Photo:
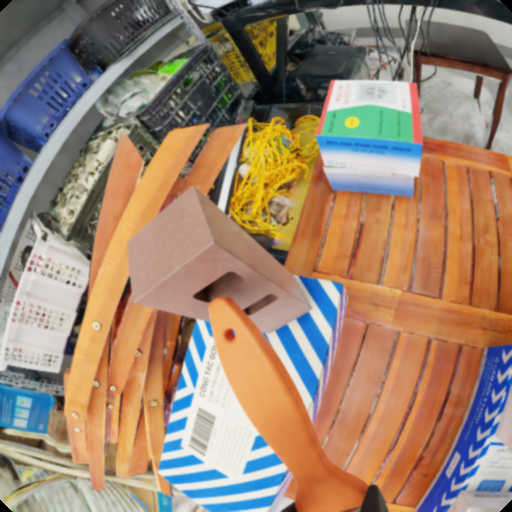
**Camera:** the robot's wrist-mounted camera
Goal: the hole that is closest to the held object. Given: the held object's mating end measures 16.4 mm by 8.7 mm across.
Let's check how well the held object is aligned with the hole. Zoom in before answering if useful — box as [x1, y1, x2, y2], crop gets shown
[110, 270, 310, 470]
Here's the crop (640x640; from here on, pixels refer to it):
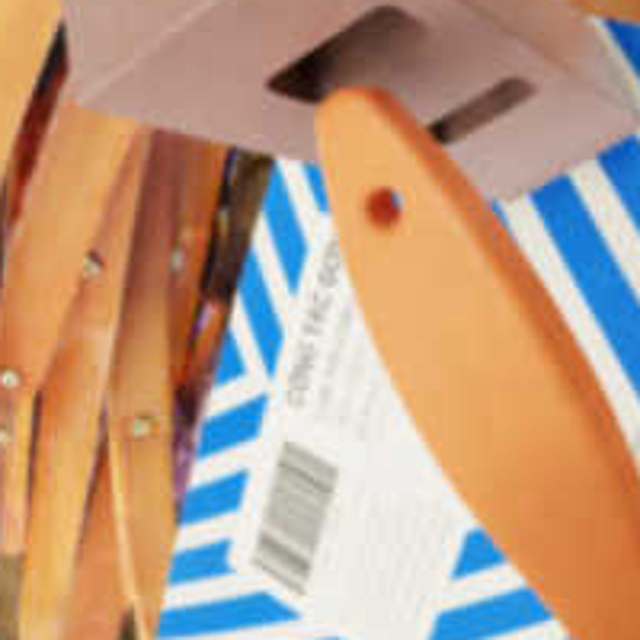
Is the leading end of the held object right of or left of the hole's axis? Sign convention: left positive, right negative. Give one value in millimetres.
1.9
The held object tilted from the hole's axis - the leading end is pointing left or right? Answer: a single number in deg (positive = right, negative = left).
-5
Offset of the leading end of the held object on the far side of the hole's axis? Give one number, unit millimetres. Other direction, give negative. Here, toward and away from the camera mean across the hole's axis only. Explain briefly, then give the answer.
Leading end at (343, 91), hole at (348, 58)
Gap along the axis ≈ 2.7 mm
Pushed straight in, it lands at (337, 73)
Its miss has a component of 10.2 px away from the camera
Scale that way ≈ 3.66 px/mm
Offset = 10.2 / 3.66 = 2.8 mm
Answer: 2.8
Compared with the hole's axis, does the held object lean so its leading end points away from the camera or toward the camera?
toward
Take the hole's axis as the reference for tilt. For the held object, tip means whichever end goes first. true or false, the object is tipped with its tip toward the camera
true
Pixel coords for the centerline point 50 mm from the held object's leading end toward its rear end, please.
(527, 442)
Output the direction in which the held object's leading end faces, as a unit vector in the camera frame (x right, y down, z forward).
[-0.46, -0.84, 0.29]
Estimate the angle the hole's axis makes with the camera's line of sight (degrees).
62°
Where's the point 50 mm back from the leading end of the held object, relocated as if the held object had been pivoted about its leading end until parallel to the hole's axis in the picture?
(499, 475)
